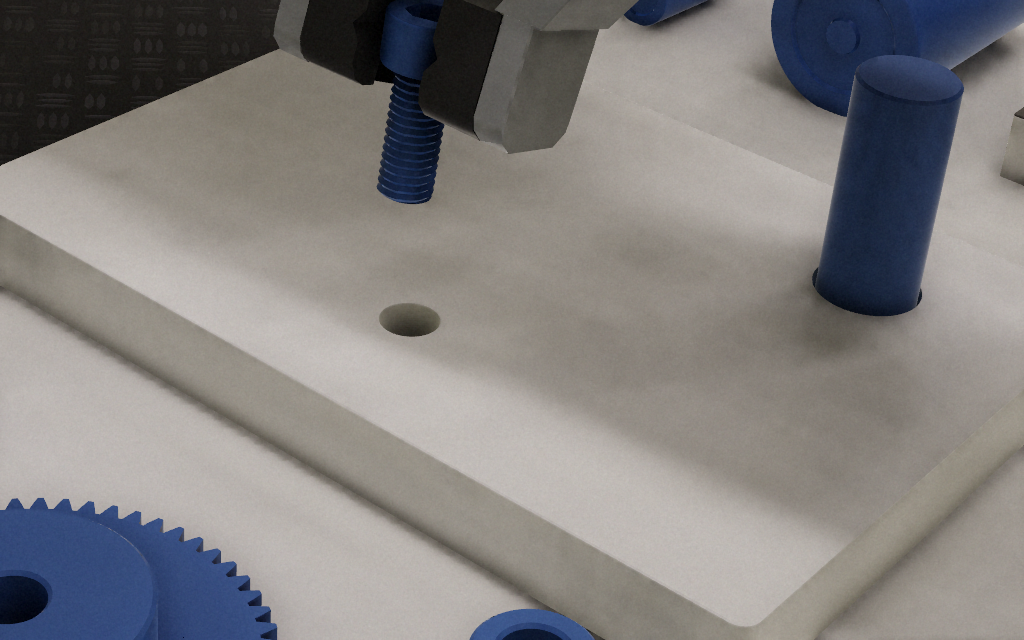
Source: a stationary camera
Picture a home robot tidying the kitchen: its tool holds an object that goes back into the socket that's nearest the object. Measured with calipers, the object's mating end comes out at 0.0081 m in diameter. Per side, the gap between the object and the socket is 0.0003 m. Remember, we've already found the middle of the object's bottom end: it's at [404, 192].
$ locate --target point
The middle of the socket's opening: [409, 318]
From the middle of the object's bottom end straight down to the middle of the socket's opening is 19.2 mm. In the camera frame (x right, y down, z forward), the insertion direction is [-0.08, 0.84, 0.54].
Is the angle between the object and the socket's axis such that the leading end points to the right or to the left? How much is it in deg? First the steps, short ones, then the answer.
Leading end at [404, 192]
20 mm back along its center line: [424, 64]
If it were straight, that would be at [411, 67]
The difference has a component of 12.6 px to the right
At about 7.19 px/mm, that's 12.6 / 7.19 = 1.8 mm
Its top leans asin(1.8 / 20) = 5° that way, so its leading end points to the left
=> Left, 5°

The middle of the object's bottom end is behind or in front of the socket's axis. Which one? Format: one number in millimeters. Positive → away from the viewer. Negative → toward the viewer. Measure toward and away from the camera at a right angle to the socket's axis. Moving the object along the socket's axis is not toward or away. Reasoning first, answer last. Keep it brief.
Leading end at [404, 192], socket at [409, 318]
Gap along the axis ≈ 19.2 mm
Pushed straight in, it lands at [397, 304]
Its miss has a component of 13.6 px away from the viewer
Scale that way ≈ 3.66 px/mm
Offset = 13.6 / 3.66 = 3.7 mm
=> 3.7

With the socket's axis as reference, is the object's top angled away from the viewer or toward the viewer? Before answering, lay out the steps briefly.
Leading end at [404, 192]
20 mm back along its center line: [424, 64]
If it were straight, that would be at [411, 67]
The difference has a component of 5.1 px away from the viewer
At about 3.18 px/mm, that's 5.1 / 3.18 = 1.6 mm
Its top leans asin(1.6 / 20) = 5° that way, so its leading end points toward the viewer
=> Away

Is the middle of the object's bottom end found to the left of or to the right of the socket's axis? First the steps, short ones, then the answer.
Leading end at [404, 192], socket at [409, 318]
Gap along the axis ≈ 19.2 mm
Pushed straight in, it lands at [397, 304]
Its miss has a component of 12.7 px to the left
Scale that way ≈ 6.75 px/mm
Offset = 12.7 / 6.75 = 1.9 mm
=> Left
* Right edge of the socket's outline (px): [439, 320]
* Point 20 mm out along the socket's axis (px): [417, 201]
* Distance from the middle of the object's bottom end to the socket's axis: 4.2 mm
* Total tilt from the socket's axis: 7°
